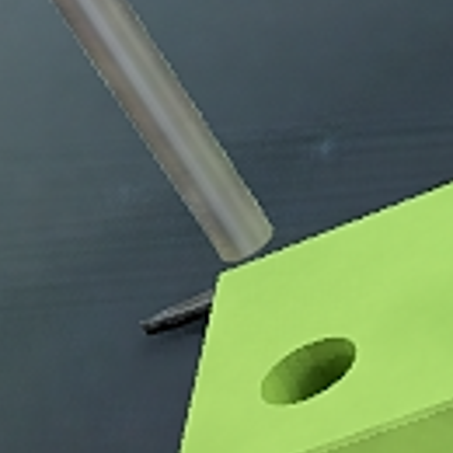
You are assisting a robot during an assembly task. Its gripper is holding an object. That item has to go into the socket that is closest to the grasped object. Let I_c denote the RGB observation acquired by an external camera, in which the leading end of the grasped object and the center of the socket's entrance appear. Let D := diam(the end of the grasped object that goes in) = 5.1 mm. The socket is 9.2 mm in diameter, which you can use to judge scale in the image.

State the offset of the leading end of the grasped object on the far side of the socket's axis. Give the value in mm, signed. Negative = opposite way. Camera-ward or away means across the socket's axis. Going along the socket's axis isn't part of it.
3.8
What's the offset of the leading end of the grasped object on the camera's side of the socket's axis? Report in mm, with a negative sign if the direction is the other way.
-3.8
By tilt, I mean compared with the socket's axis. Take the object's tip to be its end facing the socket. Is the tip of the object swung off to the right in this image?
Yes.
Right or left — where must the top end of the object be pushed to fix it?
It must be pushed to the right.
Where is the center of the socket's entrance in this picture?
(308, 370)
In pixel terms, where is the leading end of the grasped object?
(248, 244)
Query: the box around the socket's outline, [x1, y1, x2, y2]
[259, 337, 357, 405]
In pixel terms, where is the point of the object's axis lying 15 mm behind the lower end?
(154, 99)
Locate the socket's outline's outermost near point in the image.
(321, 393)
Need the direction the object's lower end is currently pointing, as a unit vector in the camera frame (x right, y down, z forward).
[0.48, 0.76, 0.44]
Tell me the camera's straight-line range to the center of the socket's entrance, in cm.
15.6 cm
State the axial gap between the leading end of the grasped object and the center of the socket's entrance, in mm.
11.3 mm
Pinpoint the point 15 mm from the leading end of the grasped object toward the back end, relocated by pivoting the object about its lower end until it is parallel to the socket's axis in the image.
(163, 96)
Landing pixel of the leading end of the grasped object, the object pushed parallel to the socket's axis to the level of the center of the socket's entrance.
(307, 347)
